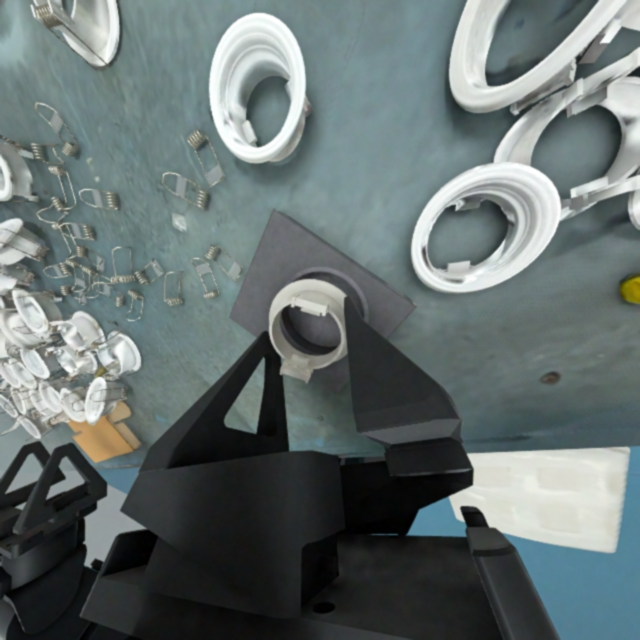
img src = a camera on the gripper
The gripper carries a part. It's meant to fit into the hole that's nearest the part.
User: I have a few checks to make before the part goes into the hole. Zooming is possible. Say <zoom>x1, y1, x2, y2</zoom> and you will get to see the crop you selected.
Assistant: <zoom>260, 210, 430, 380</zoom>
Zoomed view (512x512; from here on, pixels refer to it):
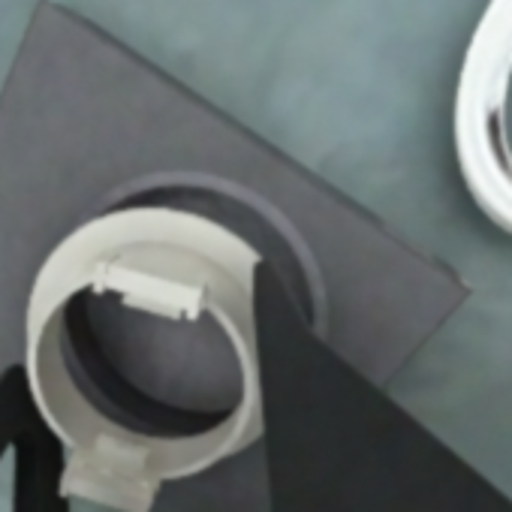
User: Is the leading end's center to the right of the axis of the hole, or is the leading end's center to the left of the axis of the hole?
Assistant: left
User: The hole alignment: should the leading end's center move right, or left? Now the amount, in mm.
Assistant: right, 1.4 mm
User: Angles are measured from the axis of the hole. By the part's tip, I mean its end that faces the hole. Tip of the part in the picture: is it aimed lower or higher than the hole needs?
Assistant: higher
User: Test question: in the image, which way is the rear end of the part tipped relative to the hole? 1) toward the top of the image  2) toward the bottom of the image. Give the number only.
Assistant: 2
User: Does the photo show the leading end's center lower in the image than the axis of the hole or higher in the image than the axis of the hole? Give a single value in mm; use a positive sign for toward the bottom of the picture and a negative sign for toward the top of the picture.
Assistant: 2.3
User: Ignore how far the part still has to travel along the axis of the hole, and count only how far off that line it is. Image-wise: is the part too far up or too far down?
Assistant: Too far down
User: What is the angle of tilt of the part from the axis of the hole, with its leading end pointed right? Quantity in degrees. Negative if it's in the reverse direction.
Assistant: -4
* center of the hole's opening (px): (181, 318)
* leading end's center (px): (158, 346)
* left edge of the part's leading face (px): (30, 337)
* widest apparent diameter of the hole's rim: 260 px
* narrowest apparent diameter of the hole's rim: 239 px
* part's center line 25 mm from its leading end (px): (126, 398)
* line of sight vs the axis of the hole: 23°
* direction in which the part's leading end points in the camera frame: [0.20, -0.36, 0.91]
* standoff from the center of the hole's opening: 14.6 mm
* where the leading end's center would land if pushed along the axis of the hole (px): (175, 326)
